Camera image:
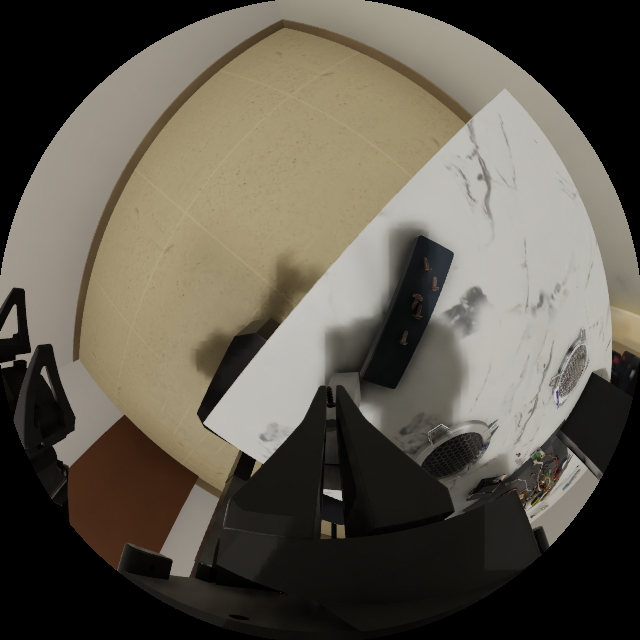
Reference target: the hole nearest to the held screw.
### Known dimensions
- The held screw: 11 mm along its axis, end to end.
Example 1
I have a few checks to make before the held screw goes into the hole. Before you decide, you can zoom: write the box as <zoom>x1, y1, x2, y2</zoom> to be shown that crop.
<zoom>290, 360, 390, 460</zoom>
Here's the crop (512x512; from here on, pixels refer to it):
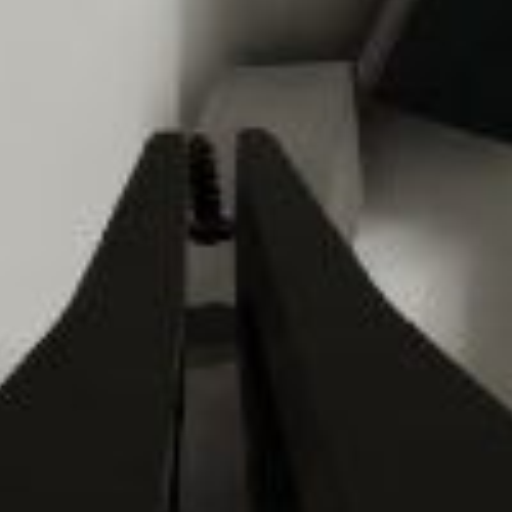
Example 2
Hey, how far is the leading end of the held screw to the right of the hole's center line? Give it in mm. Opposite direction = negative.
2.7
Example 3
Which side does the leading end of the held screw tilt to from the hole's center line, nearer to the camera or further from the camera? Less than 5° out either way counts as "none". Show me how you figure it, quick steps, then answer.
If it were straight, the held screw would be seen about 53° from end-on
It's seen about 73° from end-on
Its back end leans 73 - 53 = 20° further from the camera, so its leading end points nearer to the camera
Answer: Nearer
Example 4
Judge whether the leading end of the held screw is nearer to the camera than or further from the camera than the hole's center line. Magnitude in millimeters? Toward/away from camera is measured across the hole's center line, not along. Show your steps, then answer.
Leading end at [212, 241], hole at [202, 333]
Gap along the axis ≈ 18.7 mm
Pushed straight in, it lands at [233, 371]
Its miss has a component of 42.4 px nearer to the camera
Scale that way ≈ 5.89 px/mm
Offset = 42.4 / 5.89 = 7.2 mm
Answer: 7.2 mm nearer
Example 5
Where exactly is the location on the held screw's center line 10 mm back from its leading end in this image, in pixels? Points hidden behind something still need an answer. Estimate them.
[198, 146]
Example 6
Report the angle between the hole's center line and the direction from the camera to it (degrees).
48
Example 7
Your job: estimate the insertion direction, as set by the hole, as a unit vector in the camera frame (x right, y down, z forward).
[0.15, 0.96, 0.25]
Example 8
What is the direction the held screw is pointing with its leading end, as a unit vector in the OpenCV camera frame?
[0.14, 0.99, -0.09]
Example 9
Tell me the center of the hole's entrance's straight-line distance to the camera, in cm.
13.4 cm
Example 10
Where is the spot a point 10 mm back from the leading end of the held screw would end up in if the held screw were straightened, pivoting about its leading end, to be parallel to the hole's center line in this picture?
[199, 160]
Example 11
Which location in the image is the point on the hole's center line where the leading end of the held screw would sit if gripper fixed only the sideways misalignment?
[179, 205]
